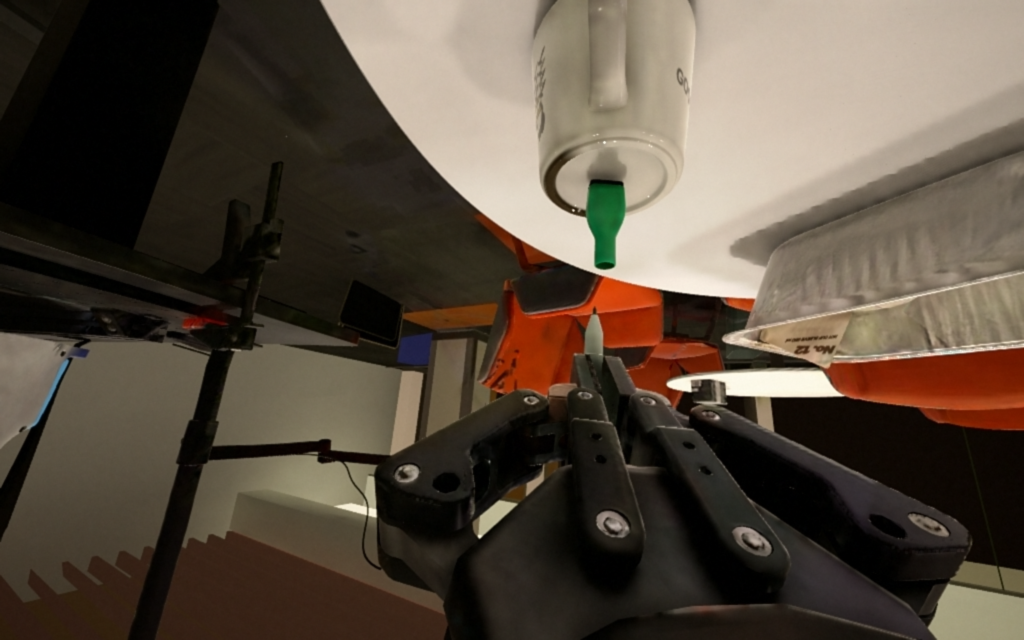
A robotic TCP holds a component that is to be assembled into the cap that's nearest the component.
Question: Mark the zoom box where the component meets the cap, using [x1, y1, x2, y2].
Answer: [520, 210, 660, 350]
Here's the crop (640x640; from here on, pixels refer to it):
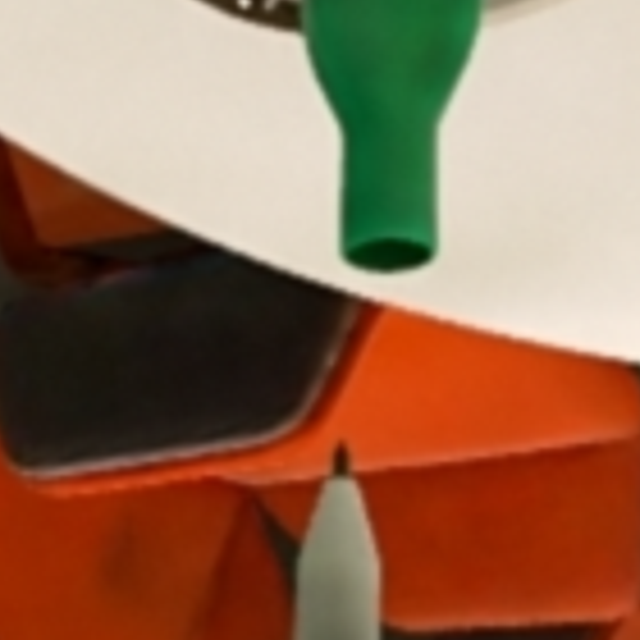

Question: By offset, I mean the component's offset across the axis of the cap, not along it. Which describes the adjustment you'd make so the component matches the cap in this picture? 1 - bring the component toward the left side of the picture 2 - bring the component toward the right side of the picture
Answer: 2

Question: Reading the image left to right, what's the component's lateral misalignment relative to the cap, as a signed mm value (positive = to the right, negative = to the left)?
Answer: -4.7 mm

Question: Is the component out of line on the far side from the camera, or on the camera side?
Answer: On the camera side, 2.5 mm.
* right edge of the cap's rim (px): (432, 254)
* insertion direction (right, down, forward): [0.08, -0.96, 0.26]
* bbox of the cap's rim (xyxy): [345, 237, 432, 272]
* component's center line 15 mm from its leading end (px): (338, 573)
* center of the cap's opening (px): (388, 255)
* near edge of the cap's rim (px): (389, 237)
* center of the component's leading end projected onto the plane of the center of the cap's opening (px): (345, 247)
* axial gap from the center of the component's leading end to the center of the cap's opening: 22.0 mm
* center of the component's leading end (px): (341, 436)
